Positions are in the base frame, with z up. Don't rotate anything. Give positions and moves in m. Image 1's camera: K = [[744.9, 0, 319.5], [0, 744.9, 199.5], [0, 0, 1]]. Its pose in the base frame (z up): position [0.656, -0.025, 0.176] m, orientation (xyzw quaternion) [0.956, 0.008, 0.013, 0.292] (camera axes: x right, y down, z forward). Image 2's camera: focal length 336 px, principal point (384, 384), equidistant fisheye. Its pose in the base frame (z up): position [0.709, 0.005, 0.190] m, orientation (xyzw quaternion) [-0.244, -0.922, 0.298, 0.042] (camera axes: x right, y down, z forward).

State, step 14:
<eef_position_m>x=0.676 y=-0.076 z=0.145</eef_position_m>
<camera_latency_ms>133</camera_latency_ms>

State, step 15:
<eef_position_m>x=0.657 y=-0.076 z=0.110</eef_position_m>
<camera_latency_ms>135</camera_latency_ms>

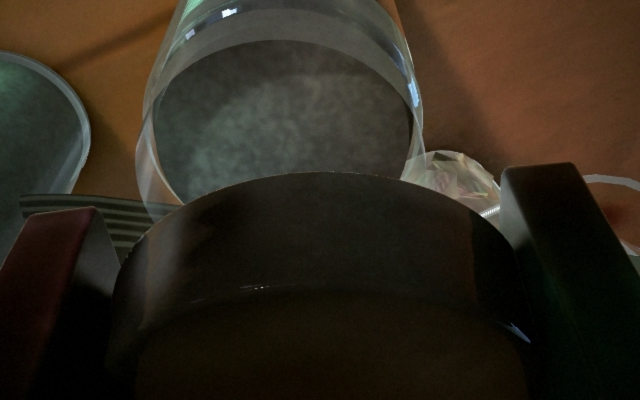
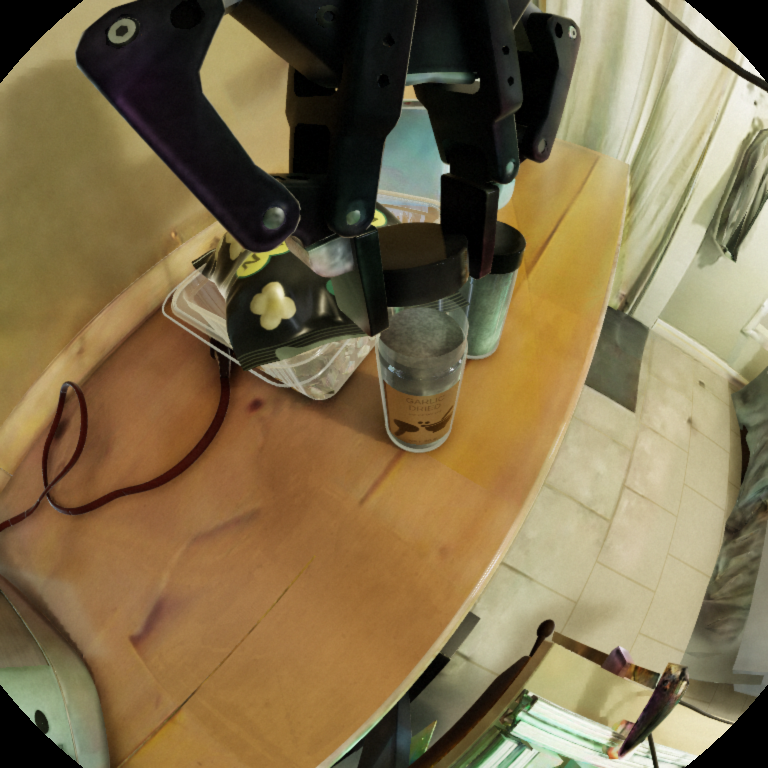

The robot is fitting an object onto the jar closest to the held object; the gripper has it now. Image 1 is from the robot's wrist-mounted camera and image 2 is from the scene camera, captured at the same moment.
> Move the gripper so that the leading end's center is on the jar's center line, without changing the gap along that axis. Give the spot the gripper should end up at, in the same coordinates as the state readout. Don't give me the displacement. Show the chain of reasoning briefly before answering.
Now at x=0.657 y=-0.076 z=0.110
Move by x=-0.005 y=0.003 z=0.000
x: 0.657 - 0.005 = 0.652
y: -0.076 + 0.003 = -0.073
z: 0.110 + 0.000 = 0.110
=> x=0.652 y=-0.073 z=0.110
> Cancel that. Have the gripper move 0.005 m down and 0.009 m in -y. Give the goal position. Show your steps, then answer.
Now at x=0.657 y=-0.076 z=0.110
Move by x=0.000 y=-0.009 z=-0.005
x: 0.657 + 0.000 = 0.657
y: -0.076 - 0.009 = -0.085
z: 0.110 - 0.005 = 0.105
=> x=0.657 y=-0.085 z=0.105
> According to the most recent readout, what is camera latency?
135 ms
